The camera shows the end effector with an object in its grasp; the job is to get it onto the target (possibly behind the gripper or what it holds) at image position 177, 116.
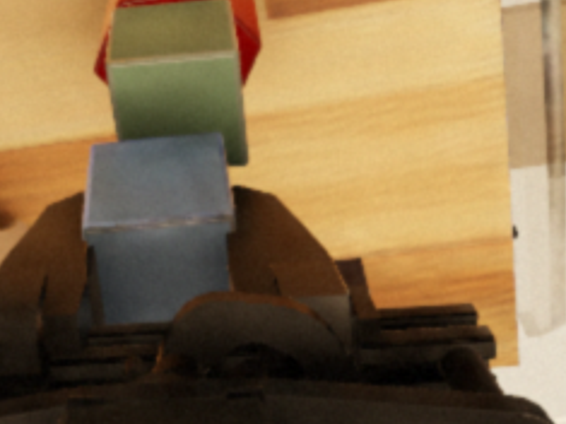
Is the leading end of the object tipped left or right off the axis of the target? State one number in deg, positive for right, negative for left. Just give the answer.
-5
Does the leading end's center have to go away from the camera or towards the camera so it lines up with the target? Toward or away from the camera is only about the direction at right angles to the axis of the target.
towards
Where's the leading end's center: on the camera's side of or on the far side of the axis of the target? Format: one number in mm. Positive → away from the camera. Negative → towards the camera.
18
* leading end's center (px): (160, 190)
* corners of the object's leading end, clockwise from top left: (89, 141), (221, 128), (228, 236), (103, 248)
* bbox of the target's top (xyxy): [103, 51, 248, 175]
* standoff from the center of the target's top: 3 mm
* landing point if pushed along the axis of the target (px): (160, 182)
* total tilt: 5 degrees
